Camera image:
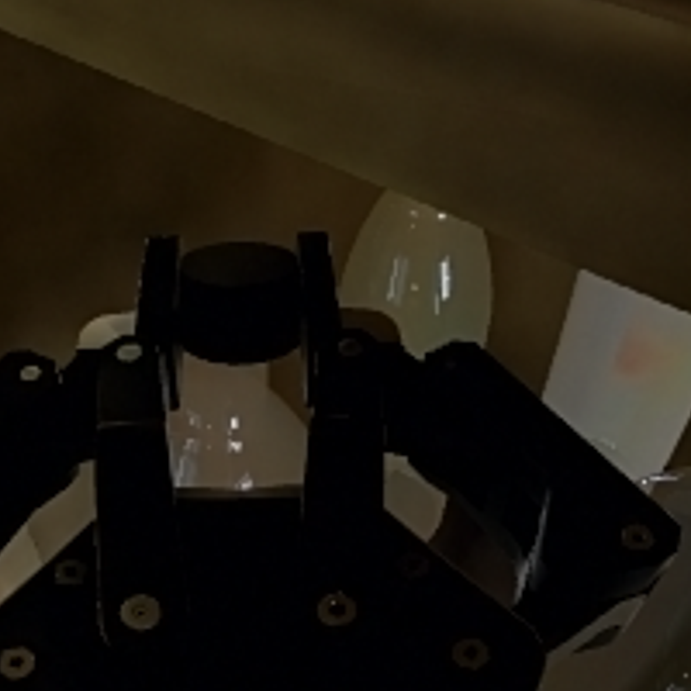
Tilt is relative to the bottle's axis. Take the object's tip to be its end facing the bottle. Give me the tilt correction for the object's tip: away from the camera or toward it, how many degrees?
Away from the camera, 16°
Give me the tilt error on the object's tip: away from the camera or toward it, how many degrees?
Toward the camera, 16°
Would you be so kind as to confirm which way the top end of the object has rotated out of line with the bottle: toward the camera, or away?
Away
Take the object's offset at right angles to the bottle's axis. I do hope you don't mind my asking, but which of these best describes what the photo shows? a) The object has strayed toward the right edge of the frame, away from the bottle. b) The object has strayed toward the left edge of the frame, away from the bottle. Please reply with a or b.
a
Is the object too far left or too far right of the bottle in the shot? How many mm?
Right, 6.3 mm
